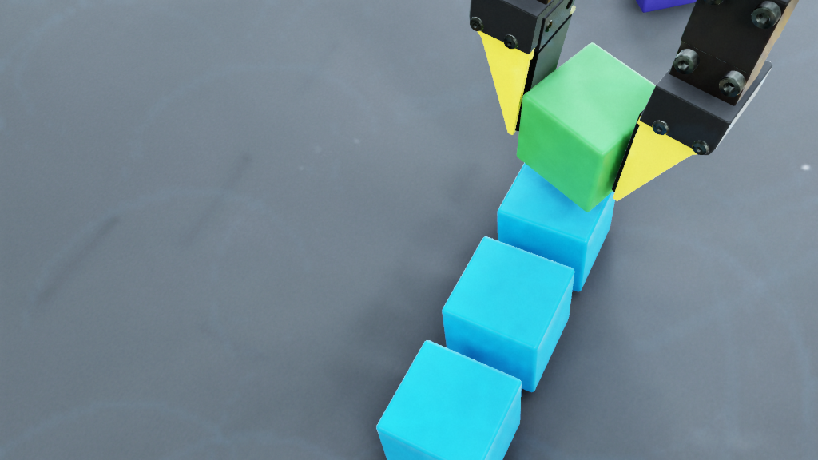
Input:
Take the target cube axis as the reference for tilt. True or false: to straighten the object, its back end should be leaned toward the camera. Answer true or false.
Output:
false
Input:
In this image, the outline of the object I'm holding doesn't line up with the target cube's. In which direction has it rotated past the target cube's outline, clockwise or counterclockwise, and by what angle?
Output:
Clockwise, 20.4°.
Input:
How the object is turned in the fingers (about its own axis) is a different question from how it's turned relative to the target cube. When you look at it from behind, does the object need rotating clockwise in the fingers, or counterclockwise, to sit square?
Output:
counterclockwise
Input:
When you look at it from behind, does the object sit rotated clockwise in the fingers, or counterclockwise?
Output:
clockwise
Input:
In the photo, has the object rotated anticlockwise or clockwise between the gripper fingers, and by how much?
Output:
It has rotated 12.4° clockwise between the fingers.
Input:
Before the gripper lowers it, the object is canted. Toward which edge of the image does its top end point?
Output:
Right
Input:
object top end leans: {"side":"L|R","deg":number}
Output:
{"side":"R","deg":3.7}
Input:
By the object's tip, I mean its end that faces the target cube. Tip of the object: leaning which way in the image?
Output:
Left
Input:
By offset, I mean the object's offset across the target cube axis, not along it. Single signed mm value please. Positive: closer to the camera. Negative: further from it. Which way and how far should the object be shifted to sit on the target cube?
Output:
8
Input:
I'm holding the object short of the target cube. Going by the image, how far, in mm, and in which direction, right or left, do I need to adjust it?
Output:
6 mm, left
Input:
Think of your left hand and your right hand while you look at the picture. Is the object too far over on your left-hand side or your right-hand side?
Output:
It's too far over on the right-hand side.
